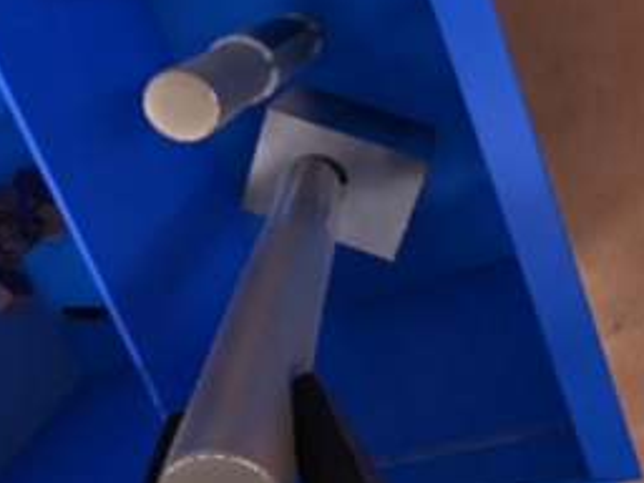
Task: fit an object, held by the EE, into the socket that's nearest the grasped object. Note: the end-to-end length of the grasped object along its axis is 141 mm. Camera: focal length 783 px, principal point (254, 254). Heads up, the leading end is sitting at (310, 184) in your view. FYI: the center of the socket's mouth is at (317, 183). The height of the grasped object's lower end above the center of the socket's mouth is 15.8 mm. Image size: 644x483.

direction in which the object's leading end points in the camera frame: [0.15, -0.40, 0.91]
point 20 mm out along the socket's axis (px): (305, 202)
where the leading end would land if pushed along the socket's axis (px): (319, 170)
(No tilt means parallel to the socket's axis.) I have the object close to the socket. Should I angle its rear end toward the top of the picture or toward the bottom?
Top
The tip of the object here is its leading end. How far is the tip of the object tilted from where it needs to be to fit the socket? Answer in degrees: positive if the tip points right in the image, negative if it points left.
-5°
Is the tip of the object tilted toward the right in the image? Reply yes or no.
no
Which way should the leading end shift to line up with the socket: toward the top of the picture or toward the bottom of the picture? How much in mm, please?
down, 4.3 mm
